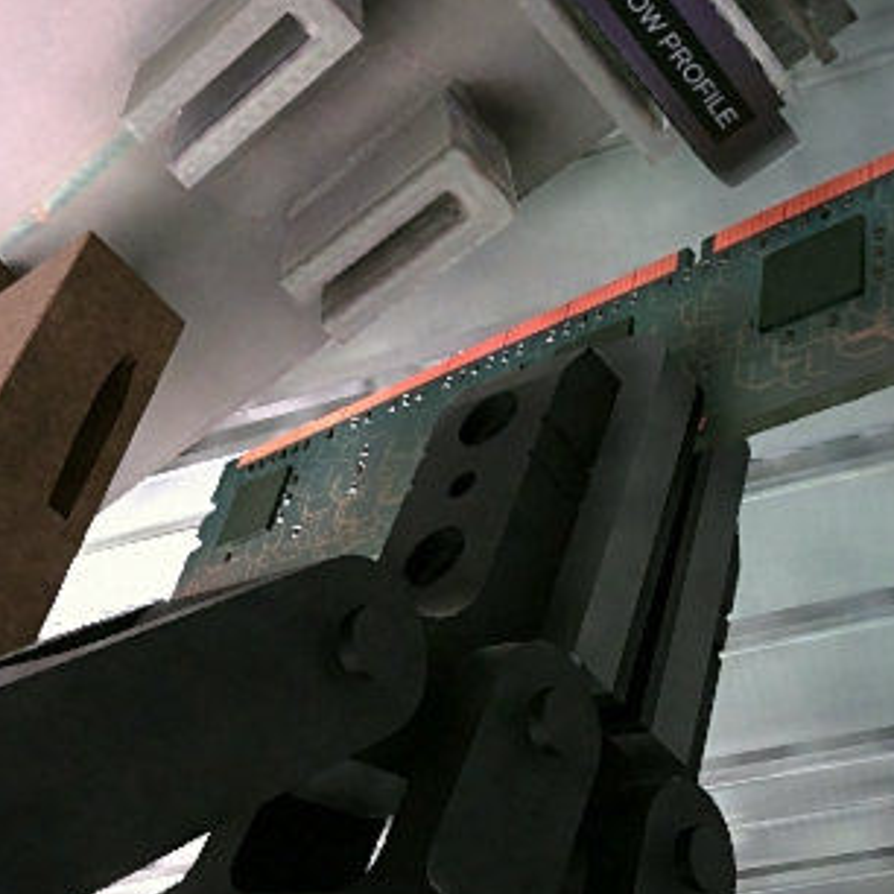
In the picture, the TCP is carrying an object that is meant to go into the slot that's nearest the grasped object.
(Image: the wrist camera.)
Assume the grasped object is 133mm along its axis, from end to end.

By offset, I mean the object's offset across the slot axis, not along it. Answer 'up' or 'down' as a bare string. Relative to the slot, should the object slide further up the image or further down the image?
up
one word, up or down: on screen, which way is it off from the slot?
down
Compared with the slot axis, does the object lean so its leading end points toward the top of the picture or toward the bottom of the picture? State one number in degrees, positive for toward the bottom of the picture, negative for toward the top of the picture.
-1
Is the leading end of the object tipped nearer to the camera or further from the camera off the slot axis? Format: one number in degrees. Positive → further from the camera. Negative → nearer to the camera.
1
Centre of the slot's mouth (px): (95, 428)
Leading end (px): (195, 547)
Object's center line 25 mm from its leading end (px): (333, 490)
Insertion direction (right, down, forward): [-0.67, 0.34, 0.66]
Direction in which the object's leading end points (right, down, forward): [-0.65, 0.33, 0.68]
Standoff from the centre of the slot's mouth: 11.8 mm
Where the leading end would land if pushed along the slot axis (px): (138, 572)
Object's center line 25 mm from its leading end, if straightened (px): (335, 486)
